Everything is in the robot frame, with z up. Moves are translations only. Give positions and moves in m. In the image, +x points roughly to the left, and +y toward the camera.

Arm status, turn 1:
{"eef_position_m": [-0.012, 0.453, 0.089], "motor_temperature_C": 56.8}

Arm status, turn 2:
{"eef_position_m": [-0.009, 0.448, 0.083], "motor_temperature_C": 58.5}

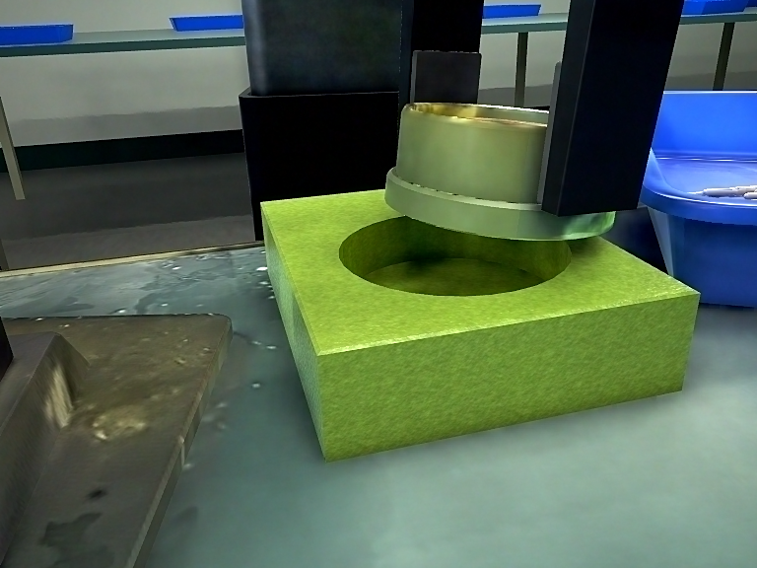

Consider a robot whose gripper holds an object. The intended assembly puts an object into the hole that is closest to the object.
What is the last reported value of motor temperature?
58.5 C
